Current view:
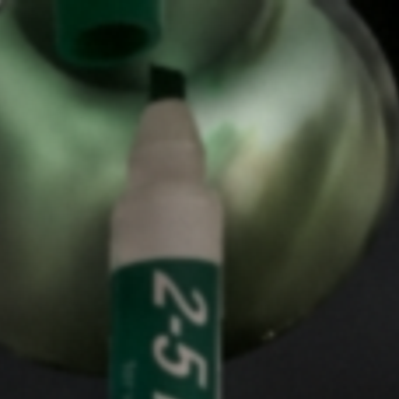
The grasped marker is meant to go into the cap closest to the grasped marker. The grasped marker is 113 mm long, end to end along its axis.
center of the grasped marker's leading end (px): (163, 64)
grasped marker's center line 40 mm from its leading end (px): (160, 335)
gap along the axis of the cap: 5.5 mm
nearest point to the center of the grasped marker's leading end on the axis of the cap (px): (111, 80)
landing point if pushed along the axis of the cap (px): (162, 25)
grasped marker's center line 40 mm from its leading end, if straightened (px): (174, 335)
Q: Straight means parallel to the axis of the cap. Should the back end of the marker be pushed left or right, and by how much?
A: Right, 3.0°
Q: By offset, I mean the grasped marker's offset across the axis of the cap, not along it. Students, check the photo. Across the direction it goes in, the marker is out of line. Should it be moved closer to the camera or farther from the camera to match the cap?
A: Farther
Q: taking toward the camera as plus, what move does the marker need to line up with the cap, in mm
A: -3.0 mm
